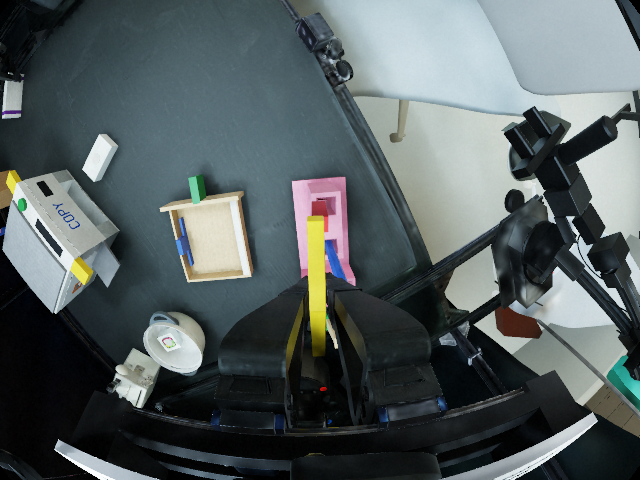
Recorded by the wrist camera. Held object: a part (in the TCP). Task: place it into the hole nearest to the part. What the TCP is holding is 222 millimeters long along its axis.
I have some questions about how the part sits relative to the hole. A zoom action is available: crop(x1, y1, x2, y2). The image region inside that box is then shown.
crop(270, 160, 370, 260)
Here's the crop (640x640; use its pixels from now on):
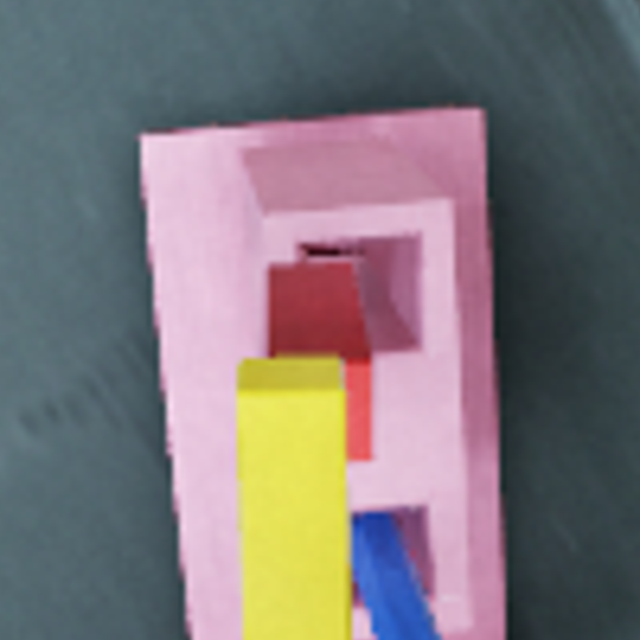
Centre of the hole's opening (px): (363, 299)
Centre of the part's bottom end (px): (310, 305)
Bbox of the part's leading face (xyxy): [265, 262, 354, 348]
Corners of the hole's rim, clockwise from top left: (298, 245), (420, 235), (427, 352), (307, 363)
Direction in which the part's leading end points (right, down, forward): [-0.03, -0.37, 0.93]
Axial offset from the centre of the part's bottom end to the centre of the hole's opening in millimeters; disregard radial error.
Hard to tell when looking along the axis: roughly 5 to 37 mm. A side view would help.
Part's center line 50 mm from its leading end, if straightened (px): (340, 383)
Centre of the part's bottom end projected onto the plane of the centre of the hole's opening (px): (303, 289)
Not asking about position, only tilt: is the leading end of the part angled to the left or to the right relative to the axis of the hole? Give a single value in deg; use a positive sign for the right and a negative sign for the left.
4
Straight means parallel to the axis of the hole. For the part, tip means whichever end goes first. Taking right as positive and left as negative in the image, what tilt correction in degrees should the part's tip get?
-4°
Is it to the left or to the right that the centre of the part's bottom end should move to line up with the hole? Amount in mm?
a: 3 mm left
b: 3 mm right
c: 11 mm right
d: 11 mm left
c
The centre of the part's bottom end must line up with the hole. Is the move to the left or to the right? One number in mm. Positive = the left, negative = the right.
-11
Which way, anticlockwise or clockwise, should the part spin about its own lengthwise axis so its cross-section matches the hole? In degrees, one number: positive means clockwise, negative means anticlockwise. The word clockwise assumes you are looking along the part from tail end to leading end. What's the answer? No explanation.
-3
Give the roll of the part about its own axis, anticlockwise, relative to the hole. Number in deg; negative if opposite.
-3
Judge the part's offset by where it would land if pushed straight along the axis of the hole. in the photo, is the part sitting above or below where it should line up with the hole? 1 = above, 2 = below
1
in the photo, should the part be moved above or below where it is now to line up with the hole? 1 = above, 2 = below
2
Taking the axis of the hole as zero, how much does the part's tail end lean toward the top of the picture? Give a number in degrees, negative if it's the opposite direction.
-1
